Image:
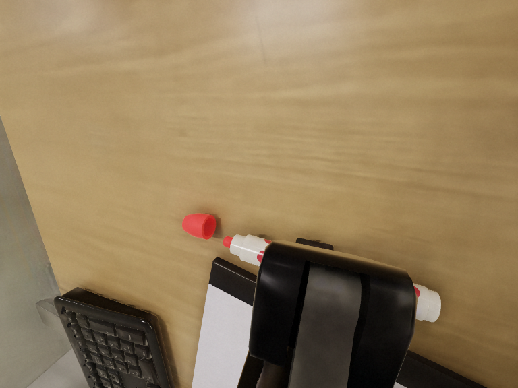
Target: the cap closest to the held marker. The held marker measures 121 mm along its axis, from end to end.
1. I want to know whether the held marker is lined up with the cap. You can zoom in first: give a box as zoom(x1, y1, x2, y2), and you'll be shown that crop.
zoom(180, 200, 300, 320)
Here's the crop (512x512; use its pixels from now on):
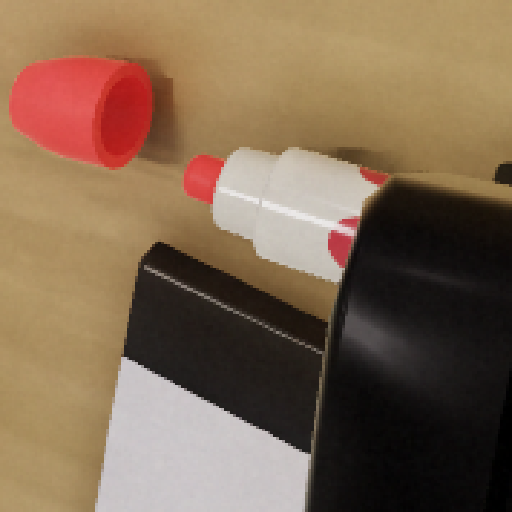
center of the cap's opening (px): (124, 115)
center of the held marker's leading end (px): (189, 173)
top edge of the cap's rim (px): (133, 75)
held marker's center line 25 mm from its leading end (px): (338, 220)
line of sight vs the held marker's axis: 67°
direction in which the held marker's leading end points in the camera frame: [-0.92, -0.22, 0.31]

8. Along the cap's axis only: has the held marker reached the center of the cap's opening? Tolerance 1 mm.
no
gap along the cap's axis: 15.7 mm
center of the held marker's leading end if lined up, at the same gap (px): (207, 132)
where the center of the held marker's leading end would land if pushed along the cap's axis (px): (104, 155)

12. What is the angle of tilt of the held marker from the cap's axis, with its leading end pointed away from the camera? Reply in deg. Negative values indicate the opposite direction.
-5

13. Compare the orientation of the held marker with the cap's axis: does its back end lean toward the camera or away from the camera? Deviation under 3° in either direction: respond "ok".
away

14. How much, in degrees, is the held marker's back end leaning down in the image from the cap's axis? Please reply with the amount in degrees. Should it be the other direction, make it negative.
5

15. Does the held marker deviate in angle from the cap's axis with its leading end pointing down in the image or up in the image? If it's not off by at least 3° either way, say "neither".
up

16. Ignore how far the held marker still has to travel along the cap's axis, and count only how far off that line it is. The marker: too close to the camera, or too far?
Too close

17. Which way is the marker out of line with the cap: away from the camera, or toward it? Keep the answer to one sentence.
It is out of line toward the camera.
